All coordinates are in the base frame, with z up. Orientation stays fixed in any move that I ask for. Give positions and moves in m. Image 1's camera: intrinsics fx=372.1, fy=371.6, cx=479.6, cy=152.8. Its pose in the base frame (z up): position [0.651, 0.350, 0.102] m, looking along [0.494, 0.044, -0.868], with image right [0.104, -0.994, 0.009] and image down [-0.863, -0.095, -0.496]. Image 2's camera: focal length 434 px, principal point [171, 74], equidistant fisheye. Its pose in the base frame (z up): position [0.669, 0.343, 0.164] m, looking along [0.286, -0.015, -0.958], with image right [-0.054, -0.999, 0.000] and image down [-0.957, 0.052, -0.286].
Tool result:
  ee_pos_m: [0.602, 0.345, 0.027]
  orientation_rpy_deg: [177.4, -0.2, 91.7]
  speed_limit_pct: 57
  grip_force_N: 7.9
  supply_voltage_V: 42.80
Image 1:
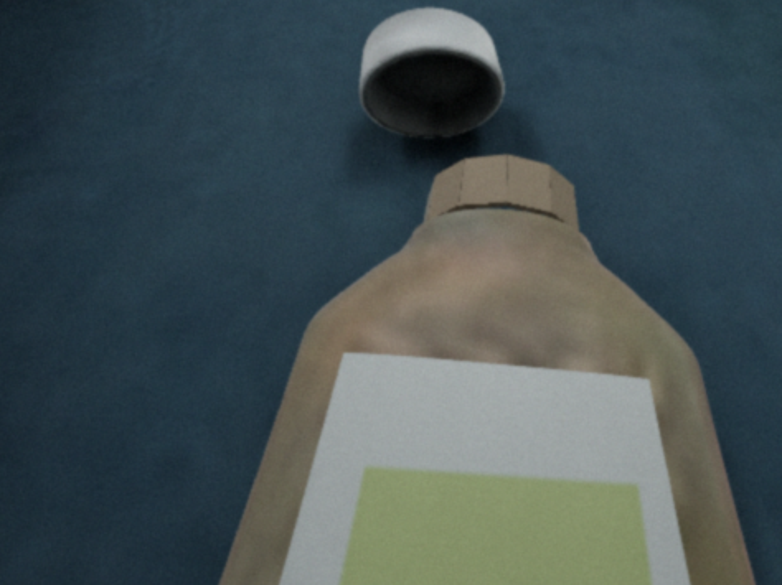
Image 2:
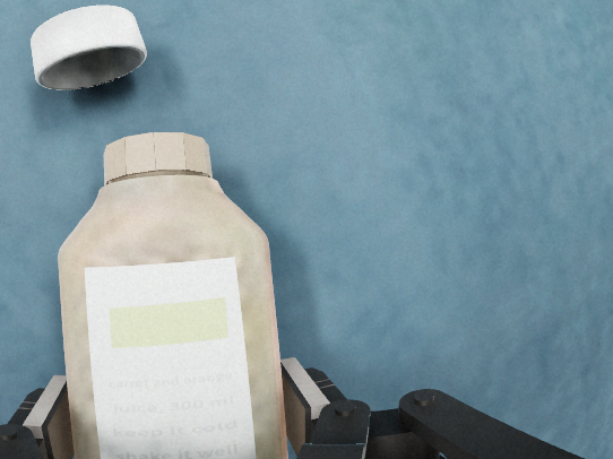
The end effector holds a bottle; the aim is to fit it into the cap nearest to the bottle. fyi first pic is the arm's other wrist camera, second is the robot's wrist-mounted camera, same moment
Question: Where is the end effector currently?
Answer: [0.602, 0.345, 0.027]
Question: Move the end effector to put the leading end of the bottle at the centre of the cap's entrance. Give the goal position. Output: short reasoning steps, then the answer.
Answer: Now at [0.602, 0.345, 0.027]
Move by [0.030, 0.022, -0.002]
x: 0.602 + 0.030 = 0.632
y: 0.345 + 0.022 = 0.367
z: 0.027 - 0.002 = 0.025
So: [0.632, 0.367, 0.025]
